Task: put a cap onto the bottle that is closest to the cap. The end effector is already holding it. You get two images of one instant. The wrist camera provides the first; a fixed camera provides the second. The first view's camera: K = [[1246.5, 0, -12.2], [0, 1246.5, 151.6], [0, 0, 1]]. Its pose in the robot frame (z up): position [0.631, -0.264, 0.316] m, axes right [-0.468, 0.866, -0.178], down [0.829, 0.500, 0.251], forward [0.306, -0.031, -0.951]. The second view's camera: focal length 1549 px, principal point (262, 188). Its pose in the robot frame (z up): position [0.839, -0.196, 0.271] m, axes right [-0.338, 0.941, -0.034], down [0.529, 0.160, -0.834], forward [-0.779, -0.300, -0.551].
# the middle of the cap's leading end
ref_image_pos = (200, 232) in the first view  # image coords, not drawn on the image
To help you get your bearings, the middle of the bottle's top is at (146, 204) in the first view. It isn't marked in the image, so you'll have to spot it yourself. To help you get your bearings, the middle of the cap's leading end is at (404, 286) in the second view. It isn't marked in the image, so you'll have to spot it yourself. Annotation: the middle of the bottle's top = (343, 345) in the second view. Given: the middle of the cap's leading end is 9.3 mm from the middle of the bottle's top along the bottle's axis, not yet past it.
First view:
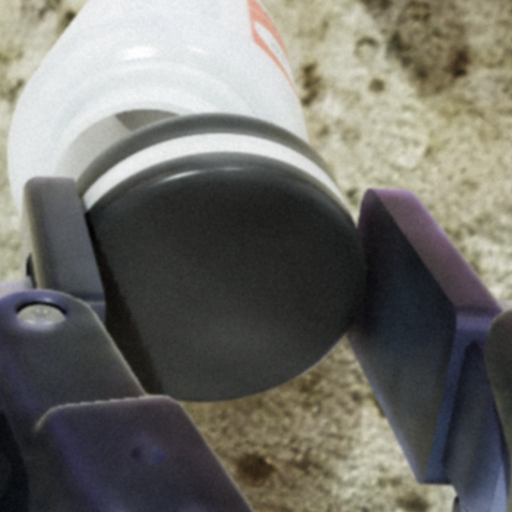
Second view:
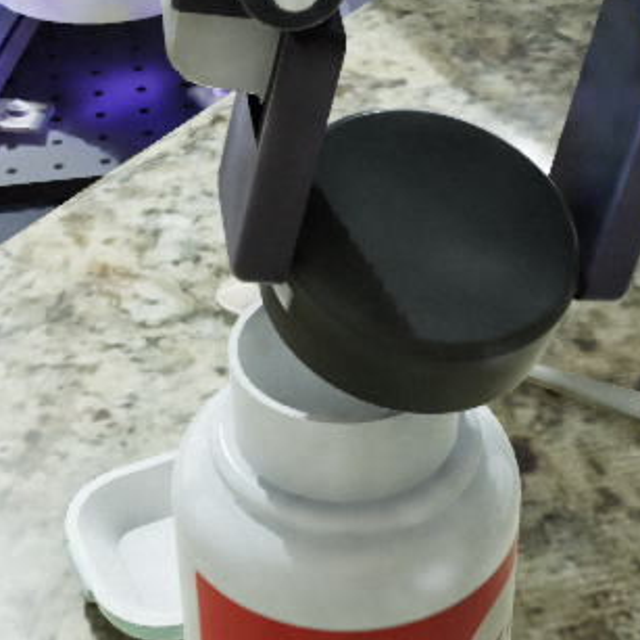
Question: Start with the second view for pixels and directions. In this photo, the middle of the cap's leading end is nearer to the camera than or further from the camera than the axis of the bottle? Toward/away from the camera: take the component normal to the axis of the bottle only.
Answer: Further

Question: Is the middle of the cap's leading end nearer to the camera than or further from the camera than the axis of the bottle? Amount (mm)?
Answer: Further, 1.0 mm
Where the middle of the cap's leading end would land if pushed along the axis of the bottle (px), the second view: (403, 341)
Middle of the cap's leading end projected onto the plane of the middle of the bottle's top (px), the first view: (201, 212)

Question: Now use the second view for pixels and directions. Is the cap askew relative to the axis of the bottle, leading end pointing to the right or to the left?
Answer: Left

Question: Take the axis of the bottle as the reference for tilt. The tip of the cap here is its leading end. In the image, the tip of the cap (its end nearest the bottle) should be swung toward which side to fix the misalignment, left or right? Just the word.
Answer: right

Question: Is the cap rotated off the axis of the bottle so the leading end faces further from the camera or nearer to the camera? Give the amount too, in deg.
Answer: Further, 15.8°
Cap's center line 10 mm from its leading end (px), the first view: (210, 276)
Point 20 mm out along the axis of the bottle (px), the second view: (342, 224)
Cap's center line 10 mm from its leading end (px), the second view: (422, 240)
